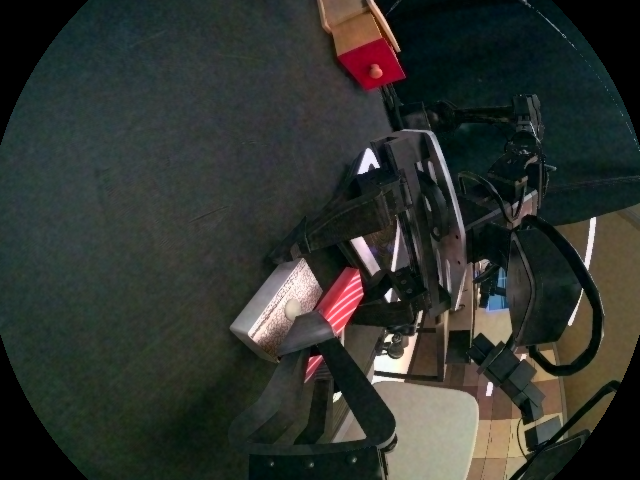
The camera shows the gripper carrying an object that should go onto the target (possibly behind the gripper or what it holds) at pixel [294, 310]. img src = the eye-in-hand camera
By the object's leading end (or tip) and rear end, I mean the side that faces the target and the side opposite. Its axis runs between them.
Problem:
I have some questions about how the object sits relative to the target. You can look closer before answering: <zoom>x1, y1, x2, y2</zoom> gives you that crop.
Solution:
<zoom>210, 190, 410, 390</zoom>
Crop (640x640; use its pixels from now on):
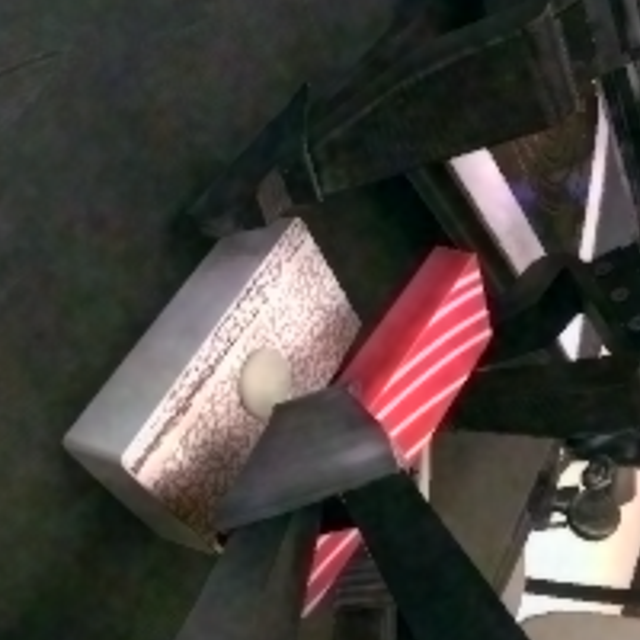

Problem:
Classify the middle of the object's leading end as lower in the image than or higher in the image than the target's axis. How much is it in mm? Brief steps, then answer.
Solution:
Leading end at (357, 415), target at (270, 384)
Gap along the axis ≈ 22.0 mm
Pushed straight on, it lands at (271, 404)
Its miss has a component of 20.2 px toward the bottom of the picture
Scale that way ≈ 4.67 px/mm
Offset = 20.2 / 4.67 = 4.3 mm
=> 4.3 mm lower

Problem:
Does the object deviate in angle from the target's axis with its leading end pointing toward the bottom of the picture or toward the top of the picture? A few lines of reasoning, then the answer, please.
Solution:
Leading end at (357, 415)
10 mm back along its center line: (401, 430)
If it were straight, that would be at (401, 419)
The difference has a component of 10.7 px toward the bottom of the picture
At about 5.28 px/mm, that's 10.7 / 5.28 = 2.0 mm
Its rear end leans asin(2.0 / 10) = 12° that way, so its leading end points toward the top of the picture
=> up

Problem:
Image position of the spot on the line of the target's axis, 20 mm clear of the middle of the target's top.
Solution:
(347, 392)

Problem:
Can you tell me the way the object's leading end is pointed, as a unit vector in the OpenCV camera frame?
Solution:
[-0.81, -0.10, 0.58]

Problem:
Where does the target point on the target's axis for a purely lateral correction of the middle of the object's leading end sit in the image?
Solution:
(356, 392)
